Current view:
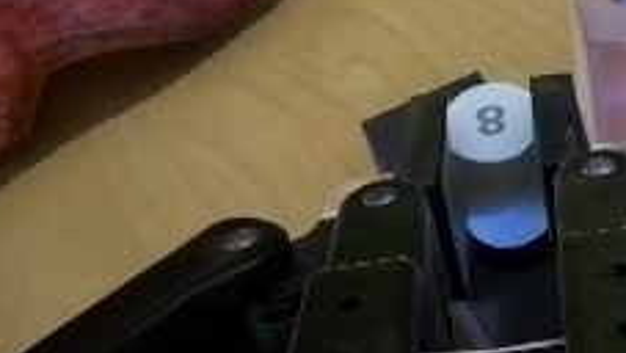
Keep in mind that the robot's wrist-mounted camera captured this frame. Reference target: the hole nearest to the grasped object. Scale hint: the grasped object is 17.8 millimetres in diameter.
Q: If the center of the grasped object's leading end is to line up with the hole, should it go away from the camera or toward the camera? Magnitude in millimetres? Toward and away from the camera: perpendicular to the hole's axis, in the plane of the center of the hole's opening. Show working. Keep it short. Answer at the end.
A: Lower end at x=508, y=208, hole at x=515, y=232
Gap along the axis ≈ 3.5 mm
Pushed straight in, it lands at x=511, y=219
Its miss has a component of 13.4 px away from the camera
Scale that way ≈ 3.91 px/mm
Offset = 13.4 / 3.91 = 3.4 mm
Answer: Toward, 3.4 mm
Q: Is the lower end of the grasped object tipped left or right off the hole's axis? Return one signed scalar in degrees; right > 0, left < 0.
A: 0
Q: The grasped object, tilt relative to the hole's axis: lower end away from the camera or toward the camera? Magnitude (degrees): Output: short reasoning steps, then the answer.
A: If it were straight, the grasped object would be seen about 42° from end-on
It's seen about 33° from end-on
Its top leans 42 - 33 = 9° toward the camera, so its lower end points away from the camera
Answer: Away, 9°
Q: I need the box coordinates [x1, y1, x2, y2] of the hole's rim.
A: [467, 195, 565, 272]
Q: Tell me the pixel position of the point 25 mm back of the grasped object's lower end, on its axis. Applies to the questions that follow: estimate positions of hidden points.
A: x=493, y=129
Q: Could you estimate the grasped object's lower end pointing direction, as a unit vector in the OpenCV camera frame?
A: [0.14, 0.52, 0.84]
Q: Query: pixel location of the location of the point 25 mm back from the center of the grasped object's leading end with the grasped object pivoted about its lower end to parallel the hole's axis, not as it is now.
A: x=489, y=113
